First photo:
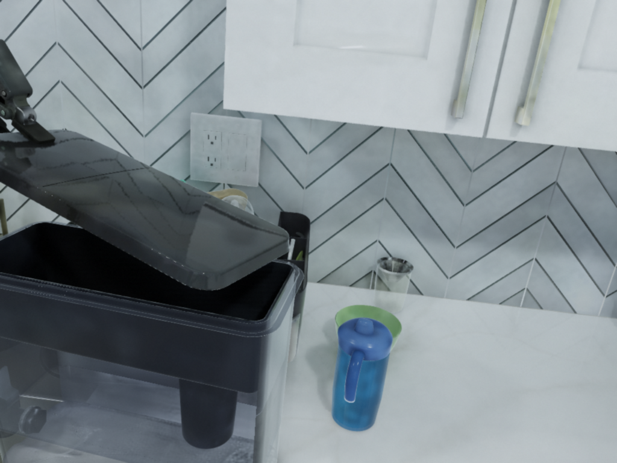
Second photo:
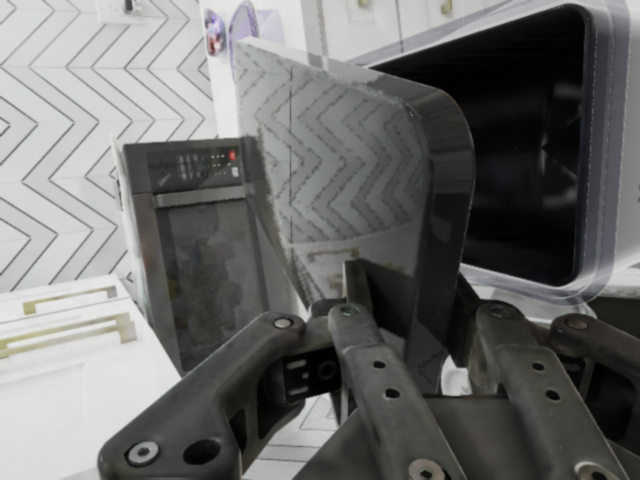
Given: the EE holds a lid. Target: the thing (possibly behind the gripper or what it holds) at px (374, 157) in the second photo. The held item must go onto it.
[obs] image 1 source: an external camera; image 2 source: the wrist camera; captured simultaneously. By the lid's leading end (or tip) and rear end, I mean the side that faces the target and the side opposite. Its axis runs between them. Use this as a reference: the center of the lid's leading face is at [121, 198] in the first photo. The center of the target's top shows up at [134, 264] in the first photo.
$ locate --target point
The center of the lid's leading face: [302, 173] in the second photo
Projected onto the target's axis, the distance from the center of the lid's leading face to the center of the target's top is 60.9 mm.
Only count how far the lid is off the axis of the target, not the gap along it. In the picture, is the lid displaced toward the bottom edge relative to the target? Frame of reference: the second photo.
Yes
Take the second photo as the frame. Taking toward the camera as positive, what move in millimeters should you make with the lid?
-12.8 mm
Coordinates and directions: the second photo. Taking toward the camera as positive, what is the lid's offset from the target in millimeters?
12.8 mm
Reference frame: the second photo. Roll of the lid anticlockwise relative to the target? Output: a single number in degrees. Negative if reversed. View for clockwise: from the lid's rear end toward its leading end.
-16
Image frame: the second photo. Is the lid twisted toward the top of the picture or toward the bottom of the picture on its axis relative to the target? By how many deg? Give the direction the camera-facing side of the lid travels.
16° down
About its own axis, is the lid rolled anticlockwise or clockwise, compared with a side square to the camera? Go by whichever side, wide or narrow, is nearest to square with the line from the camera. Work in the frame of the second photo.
Clockwise
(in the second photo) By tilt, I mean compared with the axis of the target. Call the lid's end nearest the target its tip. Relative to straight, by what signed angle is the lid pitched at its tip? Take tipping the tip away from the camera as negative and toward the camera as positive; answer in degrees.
+10°
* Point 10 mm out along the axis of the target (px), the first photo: [134, 254]
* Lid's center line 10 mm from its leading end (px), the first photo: [122, 188]
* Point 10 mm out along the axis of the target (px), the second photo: [361, 158]
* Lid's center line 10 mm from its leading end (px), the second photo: [285, 174]
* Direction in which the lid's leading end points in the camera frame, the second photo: [0.94, -0.14, 0.30]
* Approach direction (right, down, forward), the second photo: [0.88, -0.16, 0.45]
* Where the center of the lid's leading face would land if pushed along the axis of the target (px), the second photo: [386, 164]
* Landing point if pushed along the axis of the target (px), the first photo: [124, 260]
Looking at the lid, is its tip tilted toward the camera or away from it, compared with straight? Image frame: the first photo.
away
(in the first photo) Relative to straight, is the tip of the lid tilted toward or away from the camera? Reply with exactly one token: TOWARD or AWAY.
AWAY
